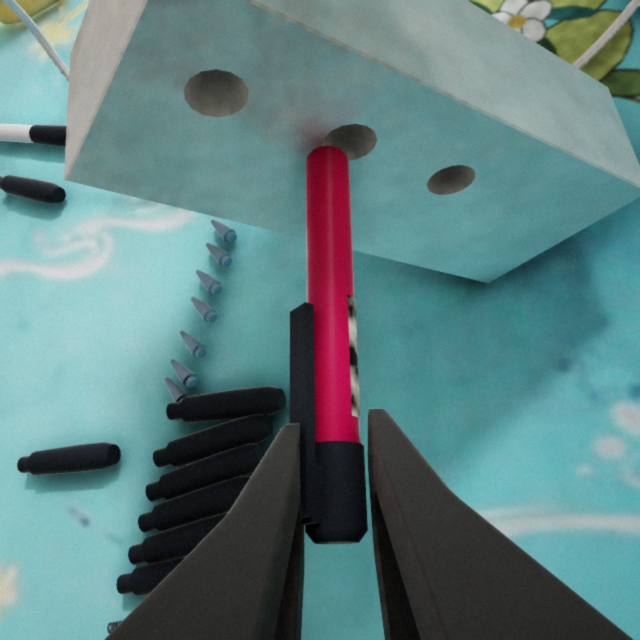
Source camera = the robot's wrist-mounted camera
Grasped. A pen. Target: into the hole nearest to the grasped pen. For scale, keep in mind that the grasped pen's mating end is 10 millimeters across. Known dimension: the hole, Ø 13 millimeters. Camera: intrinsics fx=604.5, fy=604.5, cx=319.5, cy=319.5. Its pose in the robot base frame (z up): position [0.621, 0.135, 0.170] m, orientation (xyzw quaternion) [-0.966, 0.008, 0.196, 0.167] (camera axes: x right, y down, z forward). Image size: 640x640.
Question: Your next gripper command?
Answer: Swing the pen's rear end 6° to the right, pivoting on its leading end. Shift the pen 5.7 mm to the right. Then slide it straight in.
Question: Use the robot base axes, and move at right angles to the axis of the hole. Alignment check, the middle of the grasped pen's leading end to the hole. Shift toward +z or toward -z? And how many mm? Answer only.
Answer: -z, 0.5 mm
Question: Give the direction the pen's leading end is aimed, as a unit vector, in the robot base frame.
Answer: [-0.09, 0.99, -0.05]
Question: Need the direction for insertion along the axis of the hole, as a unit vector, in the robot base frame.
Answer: [-0.19, 0.98, 0.00]
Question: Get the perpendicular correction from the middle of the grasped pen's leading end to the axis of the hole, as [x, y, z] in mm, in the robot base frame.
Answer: [5.7, 1.1, -0.5]
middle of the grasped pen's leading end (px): [327, 158]
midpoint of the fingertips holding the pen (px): [334, 440]
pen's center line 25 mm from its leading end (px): [329, 252]
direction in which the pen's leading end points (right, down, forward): [-0.02, -0.92, 0.40]
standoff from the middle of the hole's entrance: 2.3 mm
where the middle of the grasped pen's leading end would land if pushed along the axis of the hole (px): [325, 150]
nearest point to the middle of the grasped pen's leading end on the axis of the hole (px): [351, 151]
